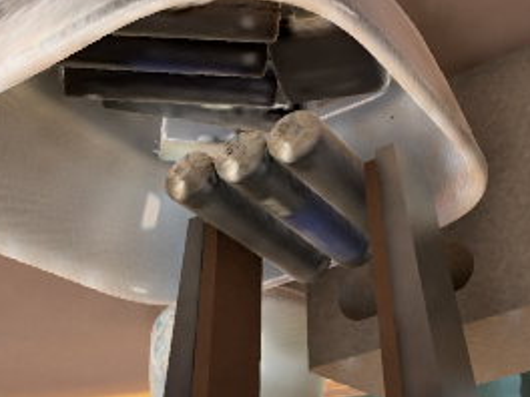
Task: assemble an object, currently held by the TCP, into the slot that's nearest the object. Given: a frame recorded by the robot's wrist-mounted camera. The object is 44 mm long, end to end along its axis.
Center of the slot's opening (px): (404, 281)
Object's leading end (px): (357, 247)
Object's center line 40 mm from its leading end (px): (248, 162)
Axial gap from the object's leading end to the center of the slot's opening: 13 mm
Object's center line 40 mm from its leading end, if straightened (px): (243, 171)
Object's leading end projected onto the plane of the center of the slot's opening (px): (385, 266)
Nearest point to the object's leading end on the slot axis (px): (376, 262)
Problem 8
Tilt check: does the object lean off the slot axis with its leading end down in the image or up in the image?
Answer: Down
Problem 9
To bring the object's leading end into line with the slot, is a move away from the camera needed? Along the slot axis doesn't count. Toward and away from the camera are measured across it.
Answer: No
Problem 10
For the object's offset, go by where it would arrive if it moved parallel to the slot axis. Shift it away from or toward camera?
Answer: Toward
